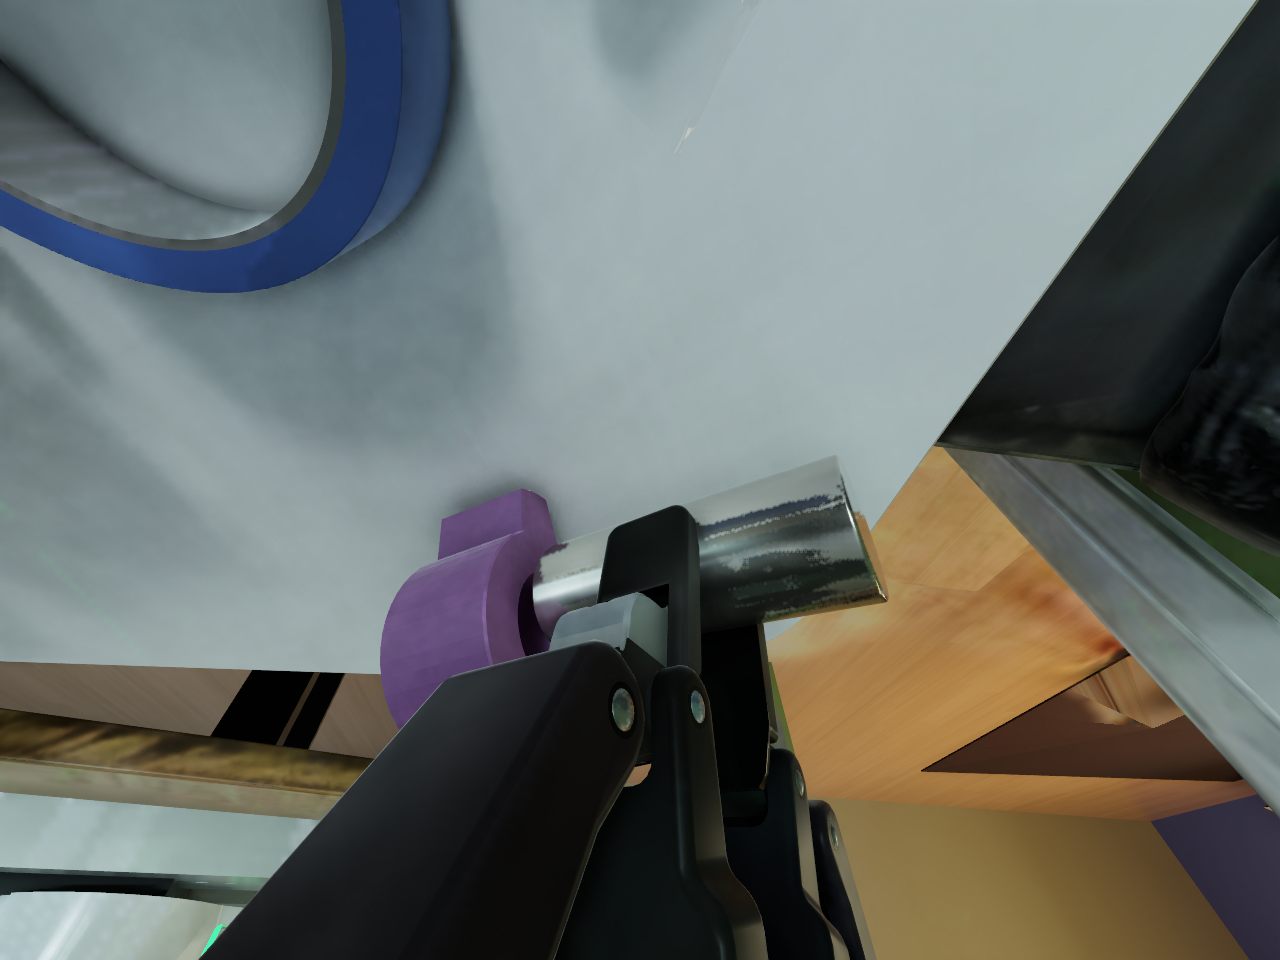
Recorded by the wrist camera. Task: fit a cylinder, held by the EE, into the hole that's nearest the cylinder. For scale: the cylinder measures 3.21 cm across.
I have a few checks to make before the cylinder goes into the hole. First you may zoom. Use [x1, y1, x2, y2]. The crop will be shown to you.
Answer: [380, 400, 890, 910]
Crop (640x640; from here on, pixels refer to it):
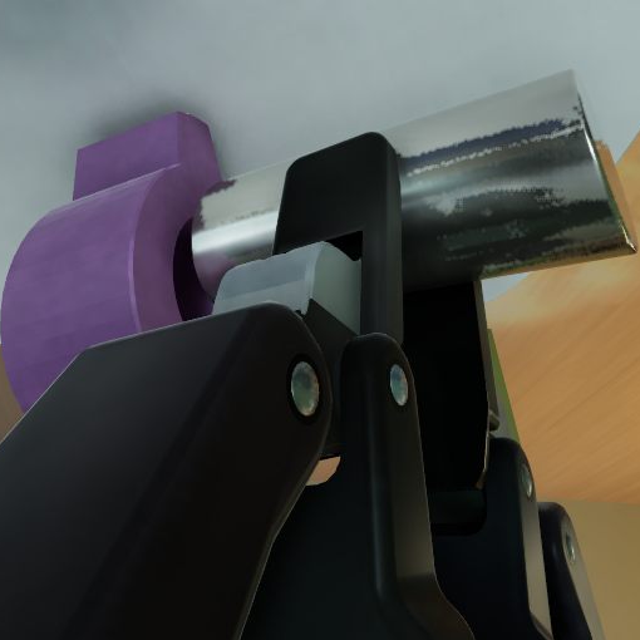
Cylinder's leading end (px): (239, 246)
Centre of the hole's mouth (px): (216, 283)
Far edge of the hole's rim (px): (249, 272)
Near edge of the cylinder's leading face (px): (190, 258)
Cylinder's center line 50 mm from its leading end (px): (434, 198)
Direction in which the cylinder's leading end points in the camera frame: [-0.83, 0.31, 0.46]
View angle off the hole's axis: 59°
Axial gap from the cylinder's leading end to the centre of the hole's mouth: 8.4 mm
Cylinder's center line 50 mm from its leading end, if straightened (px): (442, 185)
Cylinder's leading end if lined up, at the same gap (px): (247, 275)
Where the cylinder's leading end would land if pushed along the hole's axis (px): (208, 256)
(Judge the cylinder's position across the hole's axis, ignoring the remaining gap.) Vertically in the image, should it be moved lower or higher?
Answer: Lower
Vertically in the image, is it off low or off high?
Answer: High
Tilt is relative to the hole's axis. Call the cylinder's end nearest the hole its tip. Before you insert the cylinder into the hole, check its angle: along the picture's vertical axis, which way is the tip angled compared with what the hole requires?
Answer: Up
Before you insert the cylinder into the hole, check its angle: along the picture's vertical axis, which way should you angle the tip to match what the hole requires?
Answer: Down
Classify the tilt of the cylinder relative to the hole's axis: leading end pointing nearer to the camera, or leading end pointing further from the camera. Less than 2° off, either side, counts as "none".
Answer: Further
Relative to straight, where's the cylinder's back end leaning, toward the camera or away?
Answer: It's leaning toward the camera.
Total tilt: 12°
